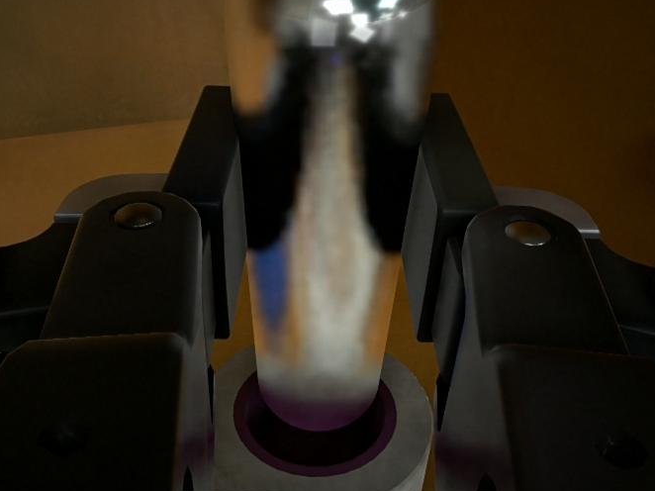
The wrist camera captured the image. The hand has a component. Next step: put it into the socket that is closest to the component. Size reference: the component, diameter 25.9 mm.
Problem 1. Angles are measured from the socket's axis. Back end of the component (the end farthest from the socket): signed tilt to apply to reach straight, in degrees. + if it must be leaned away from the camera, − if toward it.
14°

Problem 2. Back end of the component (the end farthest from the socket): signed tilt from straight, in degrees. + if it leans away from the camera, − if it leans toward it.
-14°

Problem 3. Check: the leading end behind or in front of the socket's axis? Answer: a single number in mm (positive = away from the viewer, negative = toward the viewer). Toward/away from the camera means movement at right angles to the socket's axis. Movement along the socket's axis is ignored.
4.6

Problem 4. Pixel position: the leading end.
(318, 379)

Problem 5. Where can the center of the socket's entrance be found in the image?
(315, 408)

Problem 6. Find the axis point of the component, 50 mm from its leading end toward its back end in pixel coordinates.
(325, 215)

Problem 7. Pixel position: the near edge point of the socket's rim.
(312, 466)

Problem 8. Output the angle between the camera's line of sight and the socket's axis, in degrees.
42°

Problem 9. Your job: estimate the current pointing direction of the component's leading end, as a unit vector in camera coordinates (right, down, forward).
[-0.03, 0.64, 0.76]

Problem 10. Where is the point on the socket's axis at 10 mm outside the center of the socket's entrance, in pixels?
(316, 375)

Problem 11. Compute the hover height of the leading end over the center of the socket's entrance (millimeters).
4.2 mm

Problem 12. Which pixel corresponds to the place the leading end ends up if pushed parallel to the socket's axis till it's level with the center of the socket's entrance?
(317, 392)

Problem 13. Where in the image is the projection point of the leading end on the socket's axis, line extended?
(315, 394)
